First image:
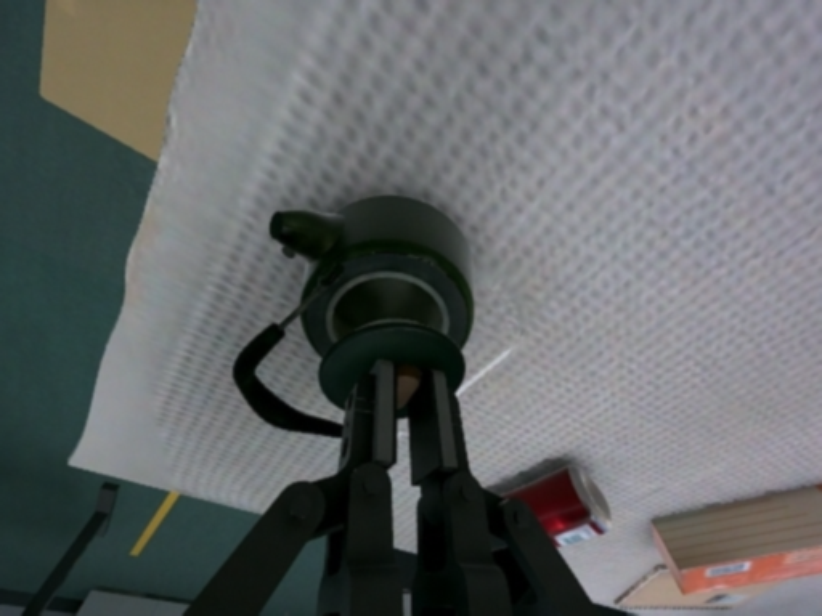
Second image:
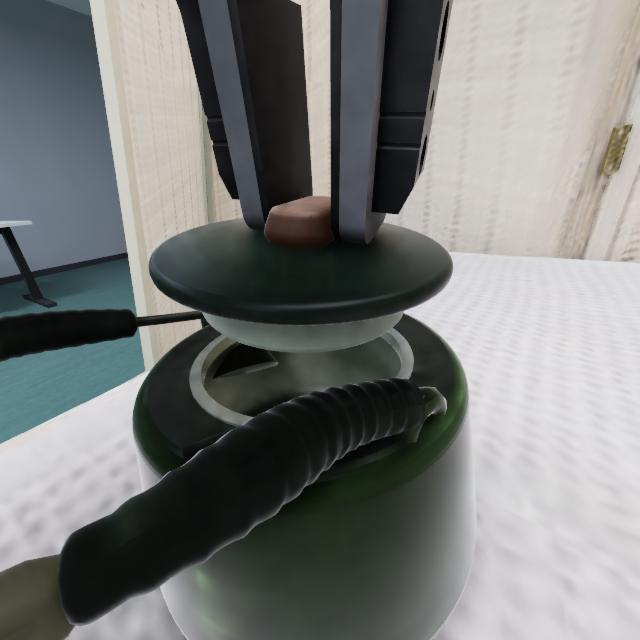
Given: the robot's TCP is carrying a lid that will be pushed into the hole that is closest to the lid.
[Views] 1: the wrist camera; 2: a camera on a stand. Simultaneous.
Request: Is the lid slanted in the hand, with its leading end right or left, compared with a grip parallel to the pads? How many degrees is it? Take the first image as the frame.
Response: Can't tell exactly from this view: somewhere between 31° left and 34° right. I'd look again from closer, or from another side.
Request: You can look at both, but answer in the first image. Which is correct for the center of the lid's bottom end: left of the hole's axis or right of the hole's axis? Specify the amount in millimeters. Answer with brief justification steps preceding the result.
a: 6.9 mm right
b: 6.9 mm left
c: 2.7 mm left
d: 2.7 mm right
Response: Leading end at [391, 356], hole at [387, 326]
Gap along the axis ≈ 17.0 mm
Pushed straight in, it lands at [392, 333]
Its miss has a component of 5.5 px right
Scale that way ≈ 2.05 px/mm
Offset = 5.5 / 2.05 = 2.7 mm
So: d
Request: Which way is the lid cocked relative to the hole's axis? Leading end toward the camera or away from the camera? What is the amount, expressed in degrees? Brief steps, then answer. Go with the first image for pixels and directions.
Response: If it were straight, the lid would be seen about 42° from end-on
It's seen about 48° from end-on
Its back end leans 48 - 42 = 6° away from the camera, so its leading end points toward the camera
So: 6° toward
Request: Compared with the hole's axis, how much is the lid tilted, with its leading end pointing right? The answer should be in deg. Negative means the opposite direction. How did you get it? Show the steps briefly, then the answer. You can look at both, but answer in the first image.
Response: Leading end at [391, 356]
10 mm back along its center line: [393, 374]
If it were straight, that would be at [391, 372]
The difference has a component of 2.1 px right
At about 2.35 px/mm, that's 2.1 / 2.35 = 0.9 mm
Its back end leans asin(0.9 / 10) = 5° that way, so its leading end points left
So: -5
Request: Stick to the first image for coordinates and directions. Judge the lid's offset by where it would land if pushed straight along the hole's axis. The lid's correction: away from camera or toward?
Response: Toward the camera.
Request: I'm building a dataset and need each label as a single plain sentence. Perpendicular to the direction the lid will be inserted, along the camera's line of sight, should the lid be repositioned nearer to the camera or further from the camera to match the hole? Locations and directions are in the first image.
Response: It should be repositioned nearer to the camera.
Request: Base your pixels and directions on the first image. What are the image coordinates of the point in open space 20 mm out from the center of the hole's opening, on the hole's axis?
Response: [385, 354]
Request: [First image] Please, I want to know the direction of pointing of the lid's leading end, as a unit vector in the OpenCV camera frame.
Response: [-0.10, -0.64, 0.76]
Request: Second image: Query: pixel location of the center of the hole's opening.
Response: [302, 349]
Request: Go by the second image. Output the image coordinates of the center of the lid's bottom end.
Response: [305, 296]
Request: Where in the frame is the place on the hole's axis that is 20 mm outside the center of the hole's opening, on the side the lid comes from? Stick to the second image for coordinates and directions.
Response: [295, 280]
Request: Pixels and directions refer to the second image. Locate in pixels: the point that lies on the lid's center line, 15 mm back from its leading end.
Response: [304, 234]
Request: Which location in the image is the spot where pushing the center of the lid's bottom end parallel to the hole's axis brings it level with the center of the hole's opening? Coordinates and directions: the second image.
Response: [310, 356]
